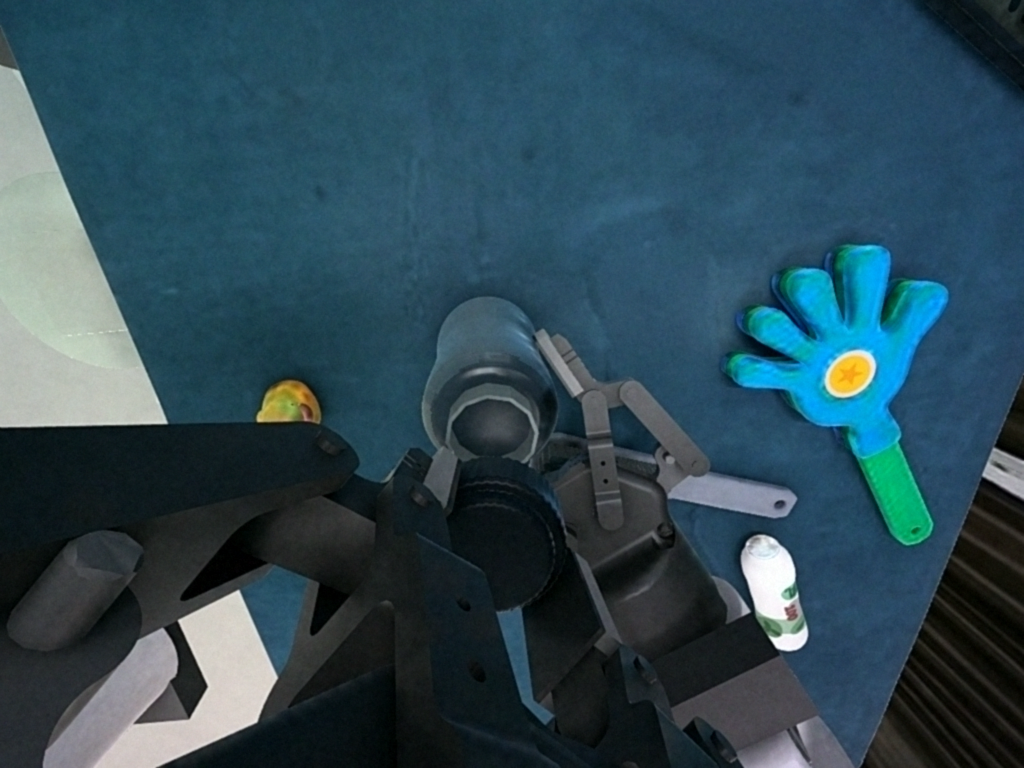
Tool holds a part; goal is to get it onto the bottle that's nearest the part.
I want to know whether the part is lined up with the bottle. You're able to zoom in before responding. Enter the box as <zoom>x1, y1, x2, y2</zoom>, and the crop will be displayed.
<zoom>360, 350, 640, 630</zoom>
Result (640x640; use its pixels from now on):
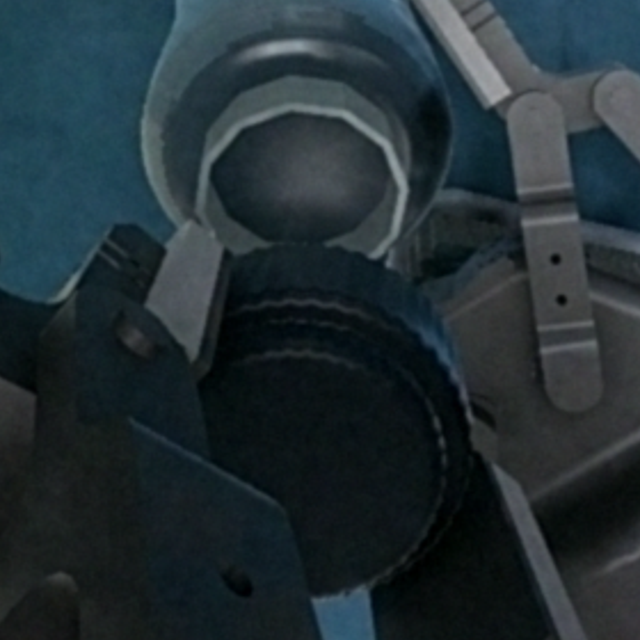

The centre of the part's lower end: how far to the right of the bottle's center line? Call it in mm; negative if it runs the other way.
0

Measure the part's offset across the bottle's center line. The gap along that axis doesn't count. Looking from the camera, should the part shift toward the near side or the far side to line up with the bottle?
Near side

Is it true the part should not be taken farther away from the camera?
Yes

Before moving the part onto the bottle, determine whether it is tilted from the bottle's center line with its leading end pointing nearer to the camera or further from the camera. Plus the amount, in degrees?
10° further

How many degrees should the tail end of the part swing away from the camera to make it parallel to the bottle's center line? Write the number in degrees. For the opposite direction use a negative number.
10

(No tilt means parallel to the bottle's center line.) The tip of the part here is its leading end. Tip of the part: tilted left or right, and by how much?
Right by 5°
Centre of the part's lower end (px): (305, 386)
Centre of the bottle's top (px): (301, 199)
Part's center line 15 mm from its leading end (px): (296, 452)
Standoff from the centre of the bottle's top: 41 mm
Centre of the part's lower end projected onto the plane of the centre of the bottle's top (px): (300, 227)
